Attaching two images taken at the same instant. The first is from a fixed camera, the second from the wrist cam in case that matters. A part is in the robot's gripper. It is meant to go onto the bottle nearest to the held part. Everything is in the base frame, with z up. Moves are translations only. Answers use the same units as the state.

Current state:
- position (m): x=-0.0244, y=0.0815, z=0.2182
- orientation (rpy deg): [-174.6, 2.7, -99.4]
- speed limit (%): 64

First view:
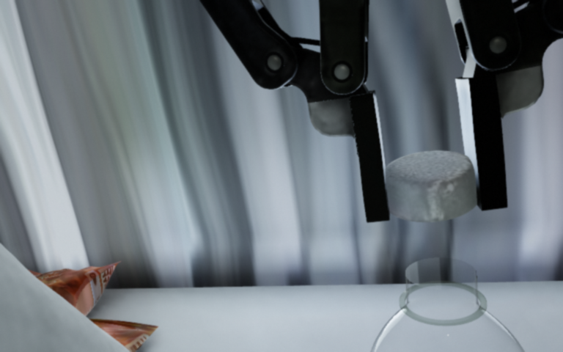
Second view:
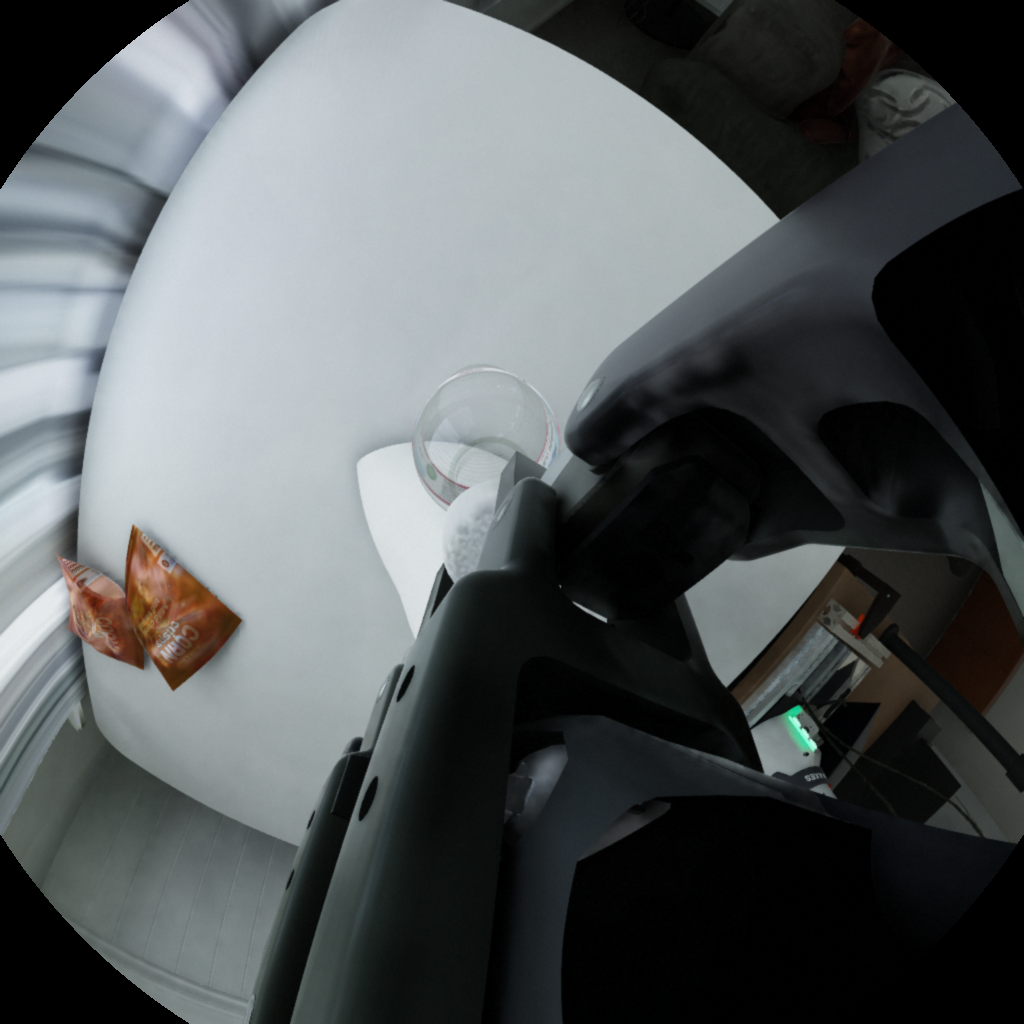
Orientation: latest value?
[-174.6, 2.7, -99.4]

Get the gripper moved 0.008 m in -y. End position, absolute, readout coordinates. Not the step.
x=-0.0244, y=0.0735, z=0.2182
